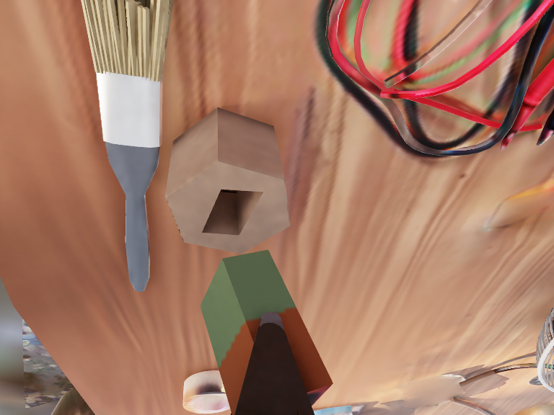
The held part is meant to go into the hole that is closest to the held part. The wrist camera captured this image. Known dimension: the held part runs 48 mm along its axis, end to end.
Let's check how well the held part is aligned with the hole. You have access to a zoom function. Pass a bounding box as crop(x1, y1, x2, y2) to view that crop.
crop(120, 150, 380, 410)
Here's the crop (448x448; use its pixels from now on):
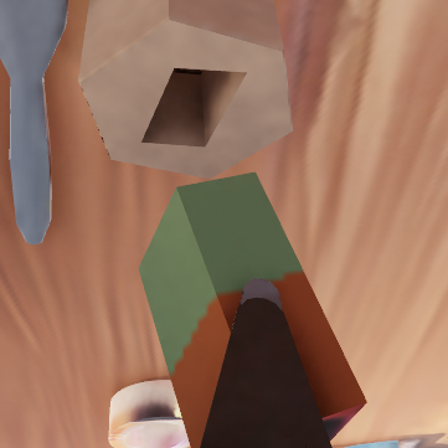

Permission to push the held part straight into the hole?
No. Tilt the held part's rear end 15 degrees left, pivoting on its leading end. Shift the held part 1.9 mm away from the camera. Then push it straight in.
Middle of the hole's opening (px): (192,108)
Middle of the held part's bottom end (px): (195,221)
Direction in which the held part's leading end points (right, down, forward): [-0.37, -0.67, 0.65]
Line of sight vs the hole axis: 44 degrees
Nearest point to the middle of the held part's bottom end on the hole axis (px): (197,226)
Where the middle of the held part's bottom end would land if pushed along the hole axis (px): (190,103)
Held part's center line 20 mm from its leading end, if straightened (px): (198,310)
